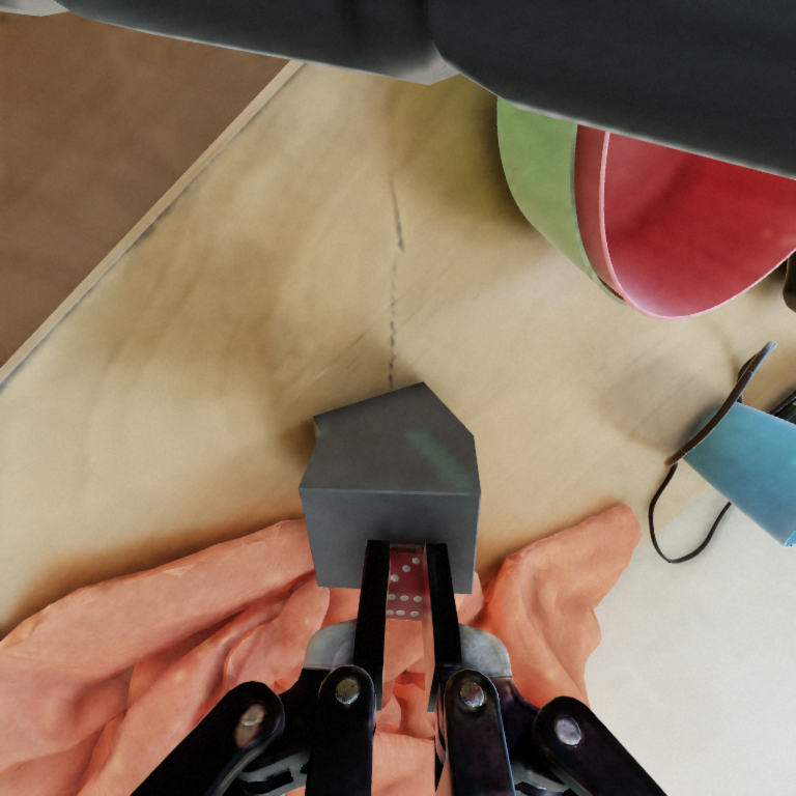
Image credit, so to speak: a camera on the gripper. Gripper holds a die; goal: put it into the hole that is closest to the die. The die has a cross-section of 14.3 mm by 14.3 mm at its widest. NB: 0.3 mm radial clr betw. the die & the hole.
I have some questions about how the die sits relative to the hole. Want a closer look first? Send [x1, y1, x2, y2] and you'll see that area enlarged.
[340, 530, 460, 650]
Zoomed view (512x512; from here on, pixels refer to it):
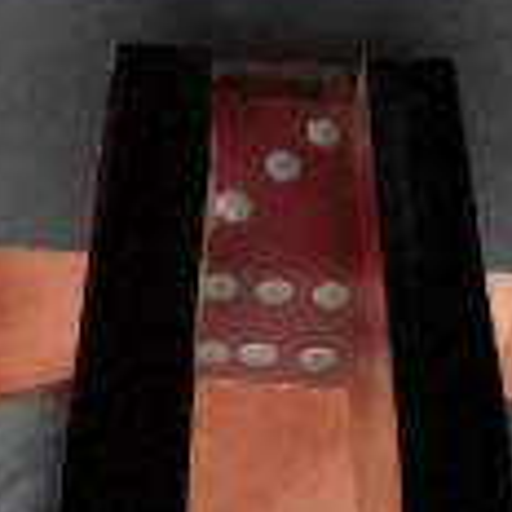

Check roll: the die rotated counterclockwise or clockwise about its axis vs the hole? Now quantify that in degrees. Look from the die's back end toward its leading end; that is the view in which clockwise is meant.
Clockwise, 9°

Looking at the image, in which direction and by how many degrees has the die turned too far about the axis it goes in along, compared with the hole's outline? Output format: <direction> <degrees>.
clockwise 9

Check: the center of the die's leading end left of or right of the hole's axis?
Right

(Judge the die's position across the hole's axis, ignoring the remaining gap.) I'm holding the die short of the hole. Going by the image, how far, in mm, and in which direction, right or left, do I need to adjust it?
2.6 mm, left

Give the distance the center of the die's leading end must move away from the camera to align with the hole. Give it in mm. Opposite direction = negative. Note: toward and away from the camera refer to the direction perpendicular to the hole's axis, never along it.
-0.3

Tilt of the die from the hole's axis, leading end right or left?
Left

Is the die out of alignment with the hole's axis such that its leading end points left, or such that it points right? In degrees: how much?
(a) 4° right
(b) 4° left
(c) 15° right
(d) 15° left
b

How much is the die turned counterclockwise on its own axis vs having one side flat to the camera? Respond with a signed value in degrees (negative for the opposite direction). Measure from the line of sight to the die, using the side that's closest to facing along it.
-8

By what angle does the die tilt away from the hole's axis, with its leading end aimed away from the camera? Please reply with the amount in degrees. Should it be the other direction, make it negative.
1

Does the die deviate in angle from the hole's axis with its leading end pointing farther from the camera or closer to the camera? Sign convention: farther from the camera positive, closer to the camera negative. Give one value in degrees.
1
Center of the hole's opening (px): [233, 141]
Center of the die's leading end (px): [266, 157]
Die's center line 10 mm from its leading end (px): [267, 272]
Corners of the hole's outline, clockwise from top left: [131, 71], [328, 79], [330, 208], [143, 199]
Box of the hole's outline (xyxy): [131, 71, 330, 208]
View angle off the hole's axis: 52°
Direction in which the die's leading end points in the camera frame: [0.00, -0.49, 0.87]
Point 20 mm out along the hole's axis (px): [208, 387]
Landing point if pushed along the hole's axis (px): [266, 147]
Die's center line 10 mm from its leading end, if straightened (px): [256, 274]
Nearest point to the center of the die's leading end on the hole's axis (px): [232, 151]
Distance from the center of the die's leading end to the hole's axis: 2.7 mm
